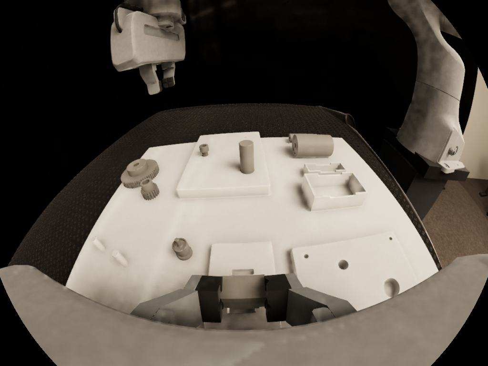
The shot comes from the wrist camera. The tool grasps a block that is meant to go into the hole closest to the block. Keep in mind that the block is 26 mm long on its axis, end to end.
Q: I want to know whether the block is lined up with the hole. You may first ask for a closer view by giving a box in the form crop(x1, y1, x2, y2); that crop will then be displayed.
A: crop(210, 250, 310, 350)
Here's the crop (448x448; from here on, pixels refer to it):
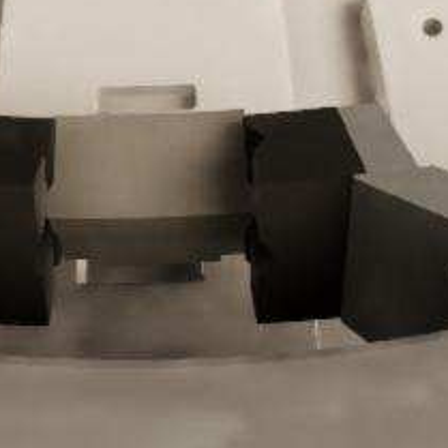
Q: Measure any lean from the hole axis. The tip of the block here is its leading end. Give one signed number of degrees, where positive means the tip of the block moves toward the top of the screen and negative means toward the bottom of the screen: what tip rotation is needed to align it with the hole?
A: 4
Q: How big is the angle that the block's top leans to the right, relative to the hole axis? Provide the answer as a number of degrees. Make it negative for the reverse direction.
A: 2
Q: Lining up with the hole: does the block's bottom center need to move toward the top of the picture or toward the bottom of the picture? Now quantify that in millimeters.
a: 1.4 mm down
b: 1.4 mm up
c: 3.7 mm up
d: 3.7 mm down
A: b
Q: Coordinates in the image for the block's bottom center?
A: (154, 236)
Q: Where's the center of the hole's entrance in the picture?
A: (139, 252)
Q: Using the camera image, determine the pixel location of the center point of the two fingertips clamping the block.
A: (151, 165)
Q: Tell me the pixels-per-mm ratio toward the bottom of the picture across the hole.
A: 6.1
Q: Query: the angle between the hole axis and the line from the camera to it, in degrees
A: 13
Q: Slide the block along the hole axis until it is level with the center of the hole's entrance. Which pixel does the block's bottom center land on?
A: (160, 260)
